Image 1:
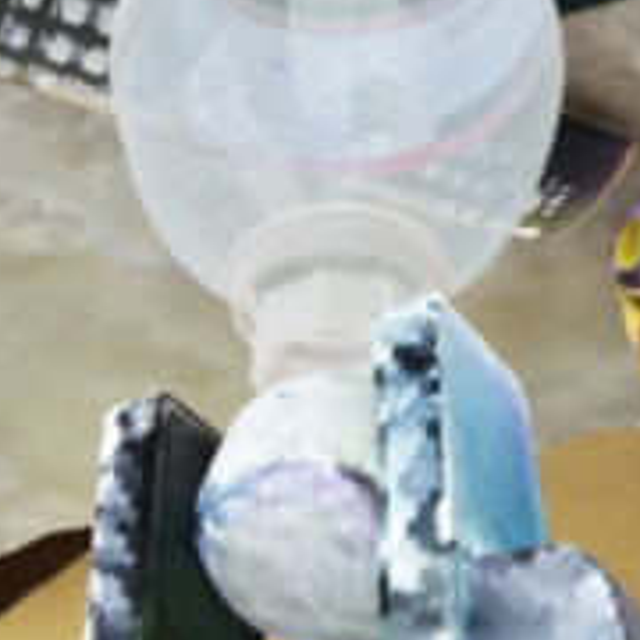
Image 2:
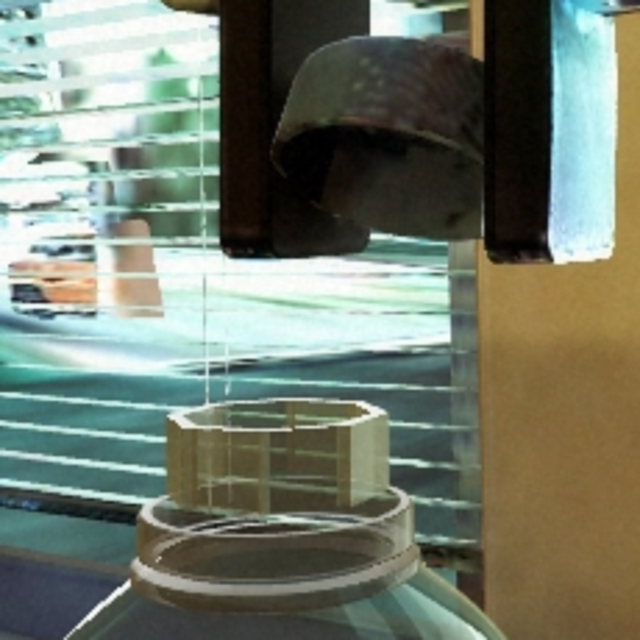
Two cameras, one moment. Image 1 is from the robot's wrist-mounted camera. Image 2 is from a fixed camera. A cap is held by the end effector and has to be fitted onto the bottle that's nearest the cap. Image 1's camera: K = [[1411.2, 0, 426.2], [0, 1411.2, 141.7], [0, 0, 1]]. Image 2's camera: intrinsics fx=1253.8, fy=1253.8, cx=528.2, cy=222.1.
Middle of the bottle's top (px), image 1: [340, 374]
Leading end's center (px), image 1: [348, 486]
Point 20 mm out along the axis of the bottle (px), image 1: [341, 527]
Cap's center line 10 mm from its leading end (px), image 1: [325, 549]
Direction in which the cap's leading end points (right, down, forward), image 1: [0.16, -0.37, 0.91]
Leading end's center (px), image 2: [396, 186]
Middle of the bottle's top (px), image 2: [277, 413]
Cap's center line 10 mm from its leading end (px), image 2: [416, 104]
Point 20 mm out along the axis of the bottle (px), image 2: [276, 210]
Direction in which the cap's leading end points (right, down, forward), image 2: [-0.17, 0.89, -0.42]
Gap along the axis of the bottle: 23 mm
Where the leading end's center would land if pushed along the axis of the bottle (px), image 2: [397, 401]
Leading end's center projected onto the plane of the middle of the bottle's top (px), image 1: [346, 307]

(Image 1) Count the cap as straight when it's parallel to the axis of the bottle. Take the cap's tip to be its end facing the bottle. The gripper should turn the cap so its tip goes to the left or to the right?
So the tip goes to the left.

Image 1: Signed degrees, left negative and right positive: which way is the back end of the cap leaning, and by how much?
-13°

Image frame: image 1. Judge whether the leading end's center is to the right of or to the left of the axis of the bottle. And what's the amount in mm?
1 mm right

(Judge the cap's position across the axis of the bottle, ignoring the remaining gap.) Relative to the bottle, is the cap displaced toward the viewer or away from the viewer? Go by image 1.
Toward the viewer

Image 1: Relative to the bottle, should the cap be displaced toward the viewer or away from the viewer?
Away from the viewer

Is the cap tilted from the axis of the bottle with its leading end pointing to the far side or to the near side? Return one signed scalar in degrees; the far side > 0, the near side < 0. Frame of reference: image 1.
24

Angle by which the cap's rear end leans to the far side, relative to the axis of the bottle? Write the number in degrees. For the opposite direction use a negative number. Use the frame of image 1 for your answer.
-24
